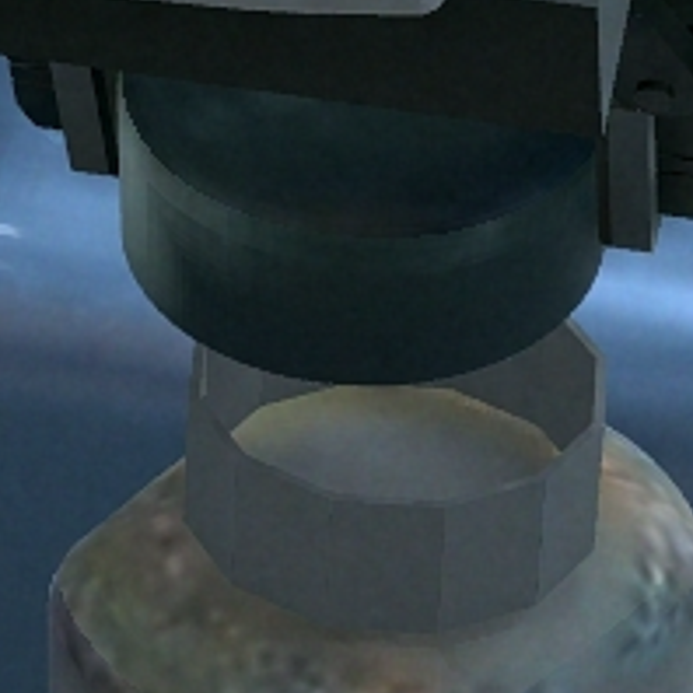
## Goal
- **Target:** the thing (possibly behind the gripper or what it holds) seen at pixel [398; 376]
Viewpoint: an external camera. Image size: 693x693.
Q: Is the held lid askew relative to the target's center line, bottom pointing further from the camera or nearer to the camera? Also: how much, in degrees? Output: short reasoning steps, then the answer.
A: Bottom at [362, 228]
10 mm back along its center line: [364, 166]
If it were straight, that would be at [366, 162]
The difference has a component of 3.5 px nearer to the camera
At about 4.62 px/mm, that's 3.5 / 4.62 = 0.8 mm
Its tail end leans asin(0.8 / 10) = 5° that way, so its bottom points further from the camera
Final answer: further, 5 degrees

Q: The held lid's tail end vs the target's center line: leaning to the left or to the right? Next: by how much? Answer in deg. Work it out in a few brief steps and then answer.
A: Bottom at [362, 228]
10 mm back along its center line: [364, 166]
If it were straight, that would be at [366, 162]
The difference has a component of 1.5 px to the left
At about 8.05 px/mm, that's 1.5 / 8.05 = 0.2 mm
Its tail end leans asin(0.2 / 10) = 1° that way, so its bottom points to the right
Final answer: left, 1 degree

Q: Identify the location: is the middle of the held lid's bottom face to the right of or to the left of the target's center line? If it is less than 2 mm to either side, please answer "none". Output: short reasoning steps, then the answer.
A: Bottom at [362, 228], target at [398, 376]
Gap along the axis ≈ 30.0 mm
Pushed straight on, it lands at [352, 418]
Its miss has a component of 43.5 px to the left
Scale that way ≈ 7.78 px/mm
Offset = 43.5 / 7.78 = 5.6 mm
Final answer: left

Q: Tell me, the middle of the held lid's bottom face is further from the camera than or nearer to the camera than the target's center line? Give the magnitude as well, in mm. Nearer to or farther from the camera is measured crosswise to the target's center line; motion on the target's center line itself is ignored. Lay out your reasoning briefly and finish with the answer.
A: Bottom at [362, 228], target at [398, 376]
Gap along the axis ≈ 30.0 mm
Pushed straight on, it lands at [352, 418]
Its miss has a component of 44.1 px nearer to the camera
Scale that way ≈ 4.69 px/mm
Offset = 44.1 / 4.69 = 9.4 mm
Final answer: nearer, 9.4 mm
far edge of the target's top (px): [405, 253]
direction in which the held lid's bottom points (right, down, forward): [-0.05, 0.76, 0.65]
